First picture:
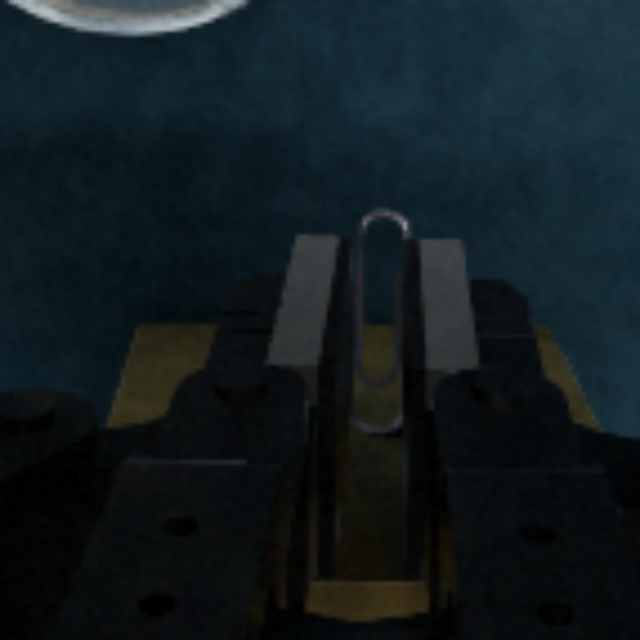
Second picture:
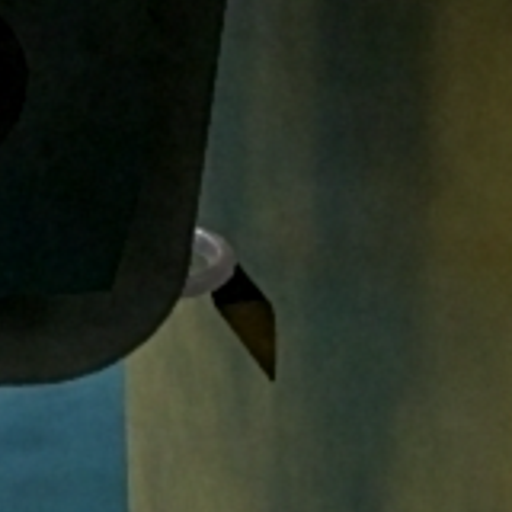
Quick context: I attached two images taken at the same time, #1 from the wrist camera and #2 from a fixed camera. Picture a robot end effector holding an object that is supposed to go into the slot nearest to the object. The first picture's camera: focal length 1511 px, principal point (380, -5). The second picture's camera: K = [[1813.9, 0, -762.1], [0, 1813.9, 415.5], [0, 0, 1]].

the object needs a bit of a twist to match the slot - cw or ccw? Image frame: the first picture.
ccw
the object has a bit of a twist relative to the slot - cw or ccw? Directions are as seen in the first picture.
cw
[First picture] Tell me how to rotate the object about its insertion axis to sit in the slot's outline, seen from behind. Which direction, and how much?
Counterclockwise, 4 degrees
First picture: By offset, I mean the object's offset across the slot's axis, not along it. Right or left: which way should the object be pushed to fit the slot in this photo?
It should be pushed to the right.
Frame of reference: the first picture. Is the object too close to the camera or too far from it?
Too close
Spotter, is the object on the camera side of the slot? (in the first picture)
Yes
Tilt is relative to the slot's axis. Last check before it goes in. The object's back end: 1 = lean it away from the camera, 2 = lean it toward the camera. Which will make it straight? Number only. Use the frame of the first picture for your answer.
1
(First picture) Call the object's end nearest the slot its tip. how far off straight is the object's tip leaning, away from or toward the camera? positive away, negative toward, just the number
+7°
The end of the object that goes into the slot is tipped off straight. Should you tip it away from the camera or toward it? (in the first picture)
toward
